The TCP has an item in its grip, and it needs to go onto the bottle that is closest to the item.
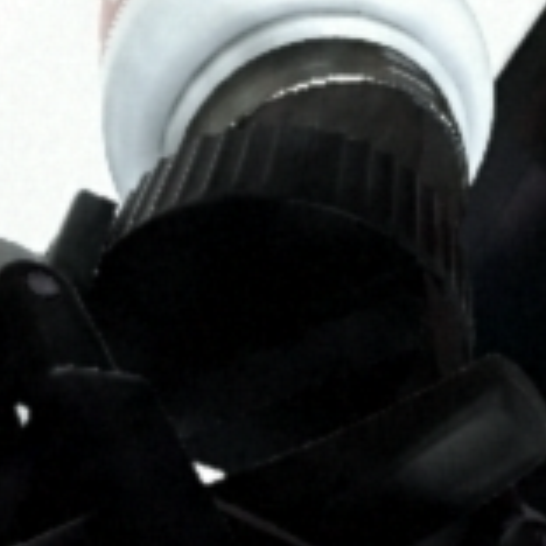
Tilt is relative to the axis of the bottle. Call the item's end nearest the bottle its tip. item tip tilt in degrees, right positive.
16
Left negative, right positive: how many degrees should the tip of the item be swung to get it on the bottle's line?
-16°
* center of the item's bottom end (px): x=284, y=278
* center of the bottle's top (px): x=330, y=210
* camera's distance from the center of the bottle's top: 20.1 cm
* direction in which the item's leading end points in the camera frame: [0.19, -0.68, 0.71]
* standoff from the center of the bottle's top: 1.57 cm
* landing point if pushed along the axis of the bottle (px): x=271, y=234
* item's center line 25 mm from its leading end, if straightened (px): x=307, y=360
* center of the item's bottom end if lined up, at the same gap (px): x=346, y=252
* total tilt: 16°
